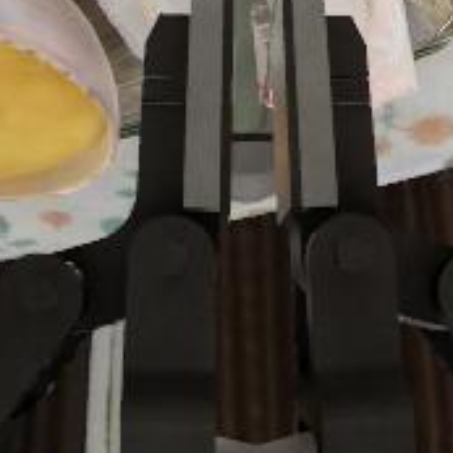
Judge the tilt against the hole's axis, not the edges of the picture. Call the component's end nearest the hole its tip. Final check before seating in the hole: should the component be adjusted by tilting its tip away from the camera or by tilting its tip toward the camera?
It should be adjusted by tilting its tip 7° toward the camera.

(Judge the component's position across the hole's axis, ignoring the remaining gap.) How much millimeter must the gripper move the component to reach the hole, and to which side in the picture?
2.1 mm to the right

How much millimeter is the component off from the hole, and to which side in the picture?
2.1 mm to the left
